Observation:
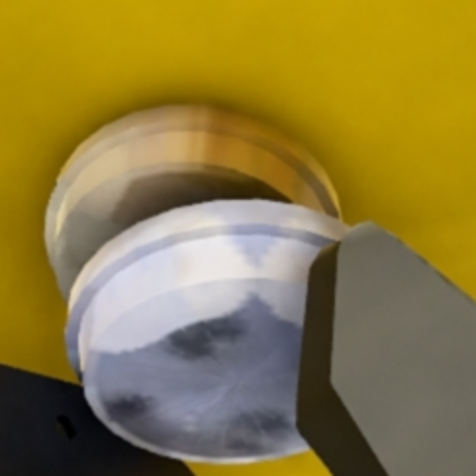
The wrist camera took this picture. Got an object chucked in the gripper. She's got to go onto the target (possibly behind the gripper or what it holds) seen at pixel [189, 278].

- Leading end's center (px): (232, 317)
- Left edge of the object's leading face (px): (67, 315)
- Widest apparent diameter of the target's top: 278 px
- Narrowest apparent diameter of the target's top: 208 px
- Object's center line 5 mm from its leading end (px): (236, 367)
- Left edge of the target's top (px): (51, 265)
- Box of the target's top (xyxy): [53, 161, 329, 371]
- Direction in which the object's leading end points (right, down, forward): [-0.02, -0.75, 0.67]
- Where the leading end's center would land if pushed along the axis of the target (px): (234, 278)
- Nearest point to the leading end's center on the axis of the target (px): (184, 316)
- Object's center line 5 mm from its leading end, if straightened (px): (229, 363)
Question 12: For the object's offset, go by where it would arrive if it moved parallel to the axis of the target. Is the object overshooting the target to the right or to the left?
right
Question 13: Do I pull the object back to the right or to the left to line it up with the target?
left
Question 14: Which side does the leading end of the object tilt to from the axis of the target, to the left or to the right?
Left
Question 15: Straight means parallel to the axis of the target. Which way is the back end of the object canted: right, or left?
It's canted right.
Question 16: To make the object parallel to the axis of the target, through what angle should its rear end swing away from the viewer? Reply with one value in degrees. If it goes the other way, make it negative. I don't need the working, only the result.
-5
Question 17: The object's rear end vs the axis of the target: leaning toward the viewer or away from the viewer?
Away
